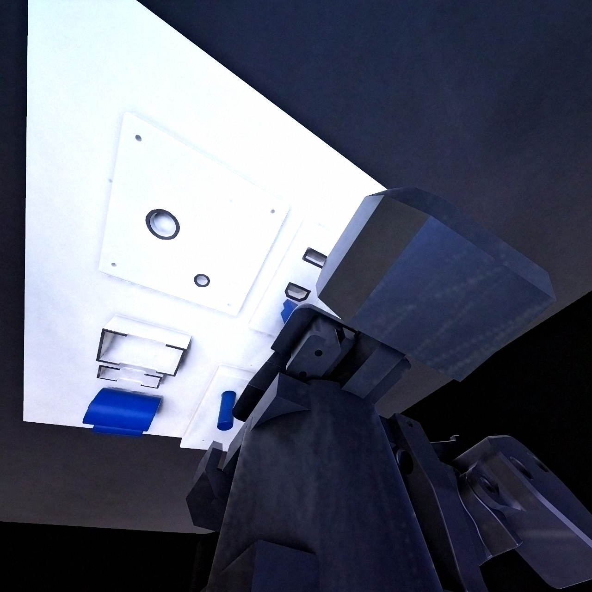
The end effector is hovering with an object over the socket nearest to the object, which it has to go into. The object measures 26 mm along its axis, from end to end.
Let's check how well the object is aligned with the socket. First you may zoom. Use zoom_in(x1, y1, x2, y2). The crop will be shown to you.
zoom_in(230, 240, 330, 340)
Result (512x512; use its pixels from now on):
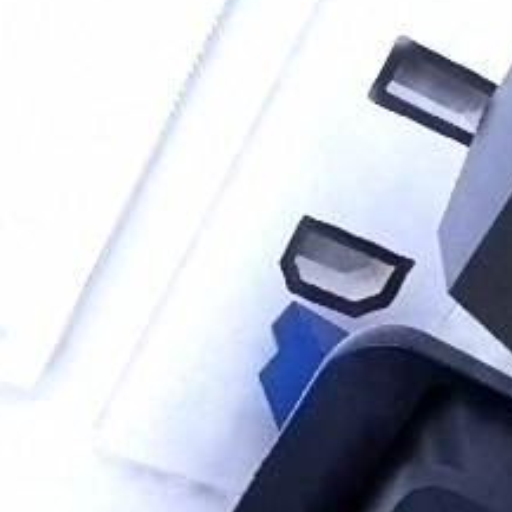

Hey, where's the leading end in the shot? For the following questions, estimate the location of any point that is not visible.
(314,338)

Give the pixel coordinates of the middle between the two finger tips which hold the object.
(390,409)

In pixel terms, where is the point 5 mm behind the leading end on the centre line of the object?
(322,355)

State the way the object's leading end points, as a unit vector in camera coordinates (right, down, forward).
[-0.27, -0.54, 0.80]

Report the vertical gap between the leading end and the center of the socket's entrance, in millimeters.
17.9 mm

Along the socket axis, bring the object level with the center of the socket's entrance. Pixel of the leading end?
(300,286)

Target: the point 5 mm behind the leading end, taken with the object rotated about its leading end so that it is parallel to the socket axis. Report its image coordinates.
(318,354)

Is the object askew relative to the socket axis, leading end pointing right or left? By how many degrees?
left, 5.6 deg

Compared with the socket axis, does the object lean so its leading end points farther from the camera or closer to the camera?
closer

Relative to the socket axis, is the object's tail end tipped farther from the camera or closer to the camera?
farther
